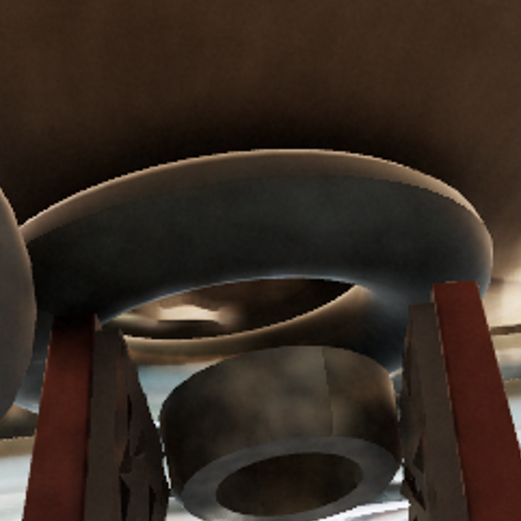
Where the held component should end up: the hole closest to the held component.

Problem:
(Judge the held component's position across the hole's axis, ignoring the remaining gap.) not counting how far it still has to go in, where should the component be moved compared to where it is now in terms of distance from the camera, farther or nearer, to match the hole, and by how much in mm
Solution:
nearer, 2 mm

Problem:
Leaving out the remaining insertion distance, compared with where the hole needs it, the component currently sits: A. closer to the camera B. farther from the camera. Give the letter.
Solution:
B

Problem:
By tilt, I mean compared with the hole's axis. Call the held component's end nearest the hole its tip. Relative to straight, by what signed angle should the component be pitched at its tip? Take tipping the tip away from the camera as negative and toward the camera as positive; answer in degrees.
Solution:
+11°

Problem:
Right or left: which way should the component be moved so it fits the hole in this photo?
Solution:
left

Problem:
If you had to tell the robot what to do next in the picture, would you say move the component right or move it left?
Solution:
I'd say move it left.
